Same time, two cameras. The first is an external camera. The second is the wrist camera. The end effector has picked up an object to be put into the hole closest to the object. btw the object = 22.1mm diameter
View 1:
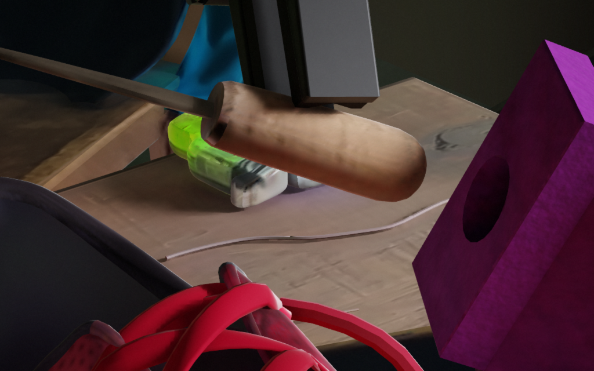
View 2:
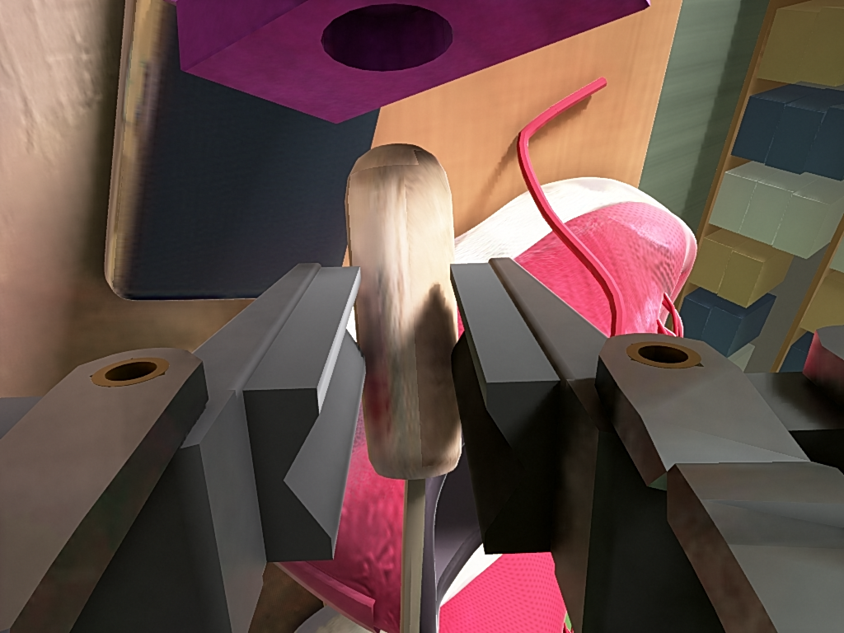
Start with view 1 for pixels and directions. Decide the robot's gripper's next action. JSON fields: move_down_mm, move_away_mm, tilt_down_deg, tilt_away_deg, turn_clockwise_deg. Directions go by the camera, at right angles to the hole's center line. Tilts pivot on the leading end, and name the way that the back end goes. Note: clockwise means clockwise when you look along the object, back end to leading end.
{"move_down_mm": 0.4, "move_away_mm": -0.3, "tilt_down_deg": -2, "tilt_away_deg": 1, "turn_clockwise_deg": 0}
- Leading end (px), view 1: (419, 174)
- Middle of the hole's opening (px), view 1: (485, 198)
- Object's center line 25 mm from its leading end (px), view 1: (344, 151)
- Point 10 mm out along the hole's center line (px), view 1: (456, 188)
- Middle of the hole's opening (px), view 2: (387, 41)
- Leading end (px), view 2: (395, 148)
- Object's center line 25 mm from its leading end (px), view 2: (402, 267)
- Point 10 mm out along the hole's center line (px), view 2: (391, 88)
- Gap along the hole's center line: 22.7 mm
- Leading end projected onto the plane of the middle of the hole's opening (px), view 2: (387, 40)
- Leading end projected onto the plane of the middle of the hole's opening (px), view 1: (485, 197)
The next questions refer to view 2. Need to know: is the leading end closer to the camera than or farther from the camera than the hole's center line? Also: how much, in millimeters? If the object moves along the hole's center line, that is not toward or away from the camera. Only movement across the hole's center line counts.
0.5 mm closer
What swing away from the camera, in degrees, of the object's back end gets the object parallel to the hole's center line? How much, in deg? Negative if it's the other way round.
-1.9
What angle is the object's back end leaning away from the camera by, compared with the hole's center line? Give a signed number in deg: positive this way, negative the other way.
1.9
